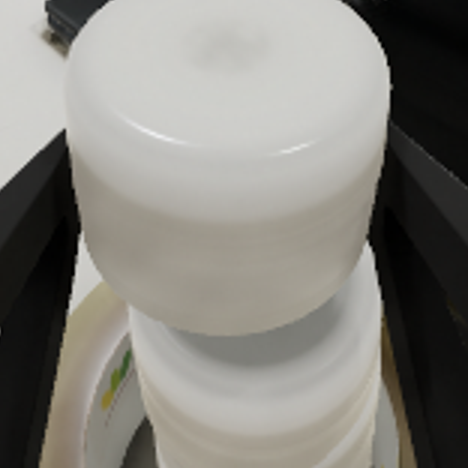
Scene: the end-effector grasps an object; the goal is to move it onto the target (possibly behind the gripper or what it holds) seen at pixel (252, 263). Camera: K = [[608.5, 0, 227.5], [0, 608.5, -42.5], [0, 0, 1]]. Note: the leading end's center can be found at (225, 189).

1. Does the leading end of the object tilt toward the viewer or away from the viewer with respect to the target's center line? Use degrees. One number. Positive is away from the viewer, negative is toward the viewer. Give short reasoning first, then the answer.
If it were straight, the object would be seen about 41° from end-on
It's seen about 40° from end-on
Its upper end leans 41 - 40 = 1° toward the viewer, so its leading end points away from the viewer
=> 1

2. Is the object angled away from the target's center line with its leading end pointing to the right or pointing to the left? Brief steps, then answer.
Leading end at (225, 189)
30 mm back along its center line: (227, 65)
If it were straight, that would be at (216, 63)
The difference has a component of 10.3 px to the right
At about 6.05 px/mm, that's 10.3 / 6.05 = 1.7 mm
Its upper end leans asin(1.7 / 30) = 3° that way, so its leading end points to the left
=> left
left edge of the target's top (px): (132, 270)
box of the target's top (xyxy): [132, 171, 374, 394]
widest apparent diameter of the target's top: 242 px
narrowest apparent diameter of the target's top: 223 px
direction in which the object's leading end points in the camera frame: [-0.01, 0.87, 0.49]
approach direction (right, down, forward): [0.04, 0.88, 0.47]
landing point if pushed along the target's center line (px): (230, 264)
